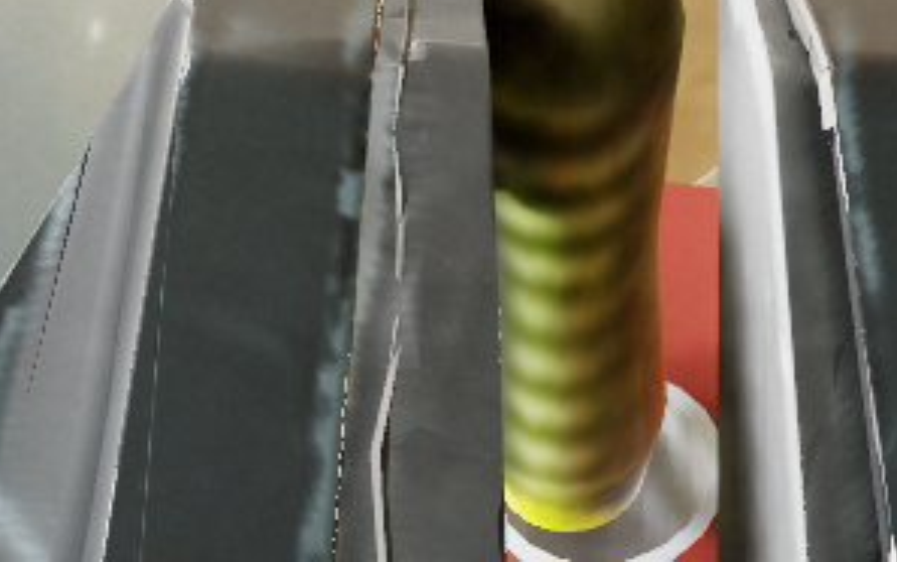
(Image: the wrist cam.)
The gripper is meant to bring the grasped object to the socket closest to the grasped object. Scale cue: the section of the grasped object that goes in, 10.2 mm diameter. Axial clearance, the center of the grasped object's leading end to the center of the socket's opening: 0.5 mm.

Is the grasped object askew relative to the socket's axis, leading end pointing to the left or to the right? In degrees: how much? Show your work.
Leading end at (570, 468)
30 mm back along its center line: (564, 82)
If it were straight, that would be at (544, 82)
The difference has a component of 20.0 px to the right
At about 21.47 px/mm, that's 20.0 / 21.47 = 0.9 mm
Its rear end leans asin(0.9 / 30) = 2° that way, so its leading end points to the left
Answer: left, 2°
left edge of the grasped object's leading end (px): (491, 473)
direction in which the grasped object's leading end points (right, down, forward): [-0.03, 0.76, 0.65]
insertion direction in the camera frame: [0.00, 0.76, 0.65]
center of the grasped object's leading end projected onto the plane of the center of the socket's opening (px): (570, 473)
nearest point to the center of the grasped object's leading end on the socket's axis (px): (600, 464)
